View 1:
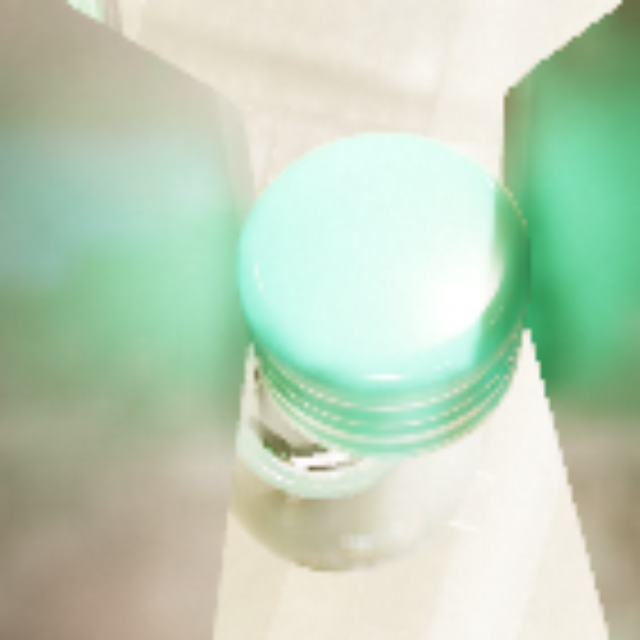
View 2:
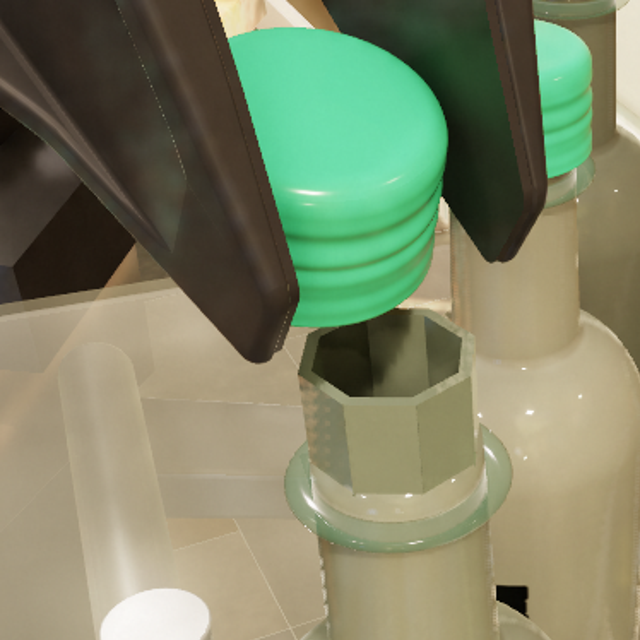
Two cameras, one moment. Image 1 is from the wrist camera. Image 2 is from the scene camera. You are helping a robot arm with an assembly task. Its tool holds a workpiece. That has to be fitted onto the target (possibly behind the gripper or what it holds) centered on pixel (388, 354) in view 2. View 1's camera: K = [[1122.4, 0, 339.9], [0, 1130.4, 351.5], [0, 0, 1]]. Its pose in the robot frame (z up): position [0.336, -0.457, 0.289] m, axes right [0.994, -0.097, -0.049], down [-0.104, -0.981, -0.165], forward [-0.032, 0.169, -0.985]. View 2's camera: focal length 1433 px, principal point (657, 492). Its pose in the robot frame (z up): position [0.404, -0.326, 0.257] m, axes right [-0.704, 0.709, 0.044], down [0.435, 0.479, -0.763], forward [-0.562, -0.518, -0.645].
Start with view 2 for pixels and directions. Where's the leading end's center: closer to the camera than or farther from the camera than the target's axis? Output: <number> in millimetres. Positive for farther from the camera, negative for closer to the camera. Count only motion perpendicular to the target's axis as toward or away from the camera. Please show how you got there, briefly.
Leading end at (305, 234), target at (388, 354)
Gap along the axis ≈ 18.4 mm
Pushed straight on, it lands at (324, 383)
Its miss has a component of 22.9 px closer to the camera
Scale that way ≈ 5.23 px/mm
Offset = 22.9 / 5.23 = 4.4 mm
So: -4.4
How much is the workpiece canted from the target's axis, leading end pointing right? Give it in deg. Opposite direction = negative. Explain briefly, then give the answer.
Leading end at (305, 234)
10 mm back along its center line: (309, 158)
If it were straight, that would be at (293, 143)
The difference has a component of 14.9 px right
At about 10.74 px/mm, that's 14.9 / 10.74 = 1.4 mm
Its back end leans asin(1.4 / 10) = 8° that way, so its leading end points left
So: -8
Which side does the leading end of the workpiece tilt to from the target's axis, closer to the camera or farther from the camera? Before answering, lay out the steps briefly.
If it were straight, the workpiece would be seen about 60° from end-on
It's seen about 46° from end-on
Its back end leans 60 - 46 = 14° closer to the camera, so its leading end points farther from the camera
So: Farther
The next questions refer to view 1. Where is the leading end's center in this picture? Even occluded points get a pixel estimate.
(387, 335)
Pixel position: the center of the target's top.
(313, 371)
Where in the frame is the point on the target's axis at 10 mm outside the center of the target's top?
(307, 356)
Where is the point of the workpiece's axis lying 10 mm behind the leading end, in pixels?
(384, 284)
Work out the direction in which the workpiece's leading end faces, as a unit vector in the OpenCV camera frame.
[0.06, 0.44, 0.90]
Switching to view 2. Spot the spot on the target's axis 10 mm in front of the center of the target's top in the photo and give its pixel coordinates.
(381, 277)
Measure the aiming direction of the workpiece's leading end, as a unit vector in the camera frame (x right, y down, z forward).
[-0.23, 0.59, 0.77]
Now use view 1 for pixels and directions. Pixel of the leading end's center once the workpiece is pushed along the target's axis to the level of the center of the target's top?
(388, 365)
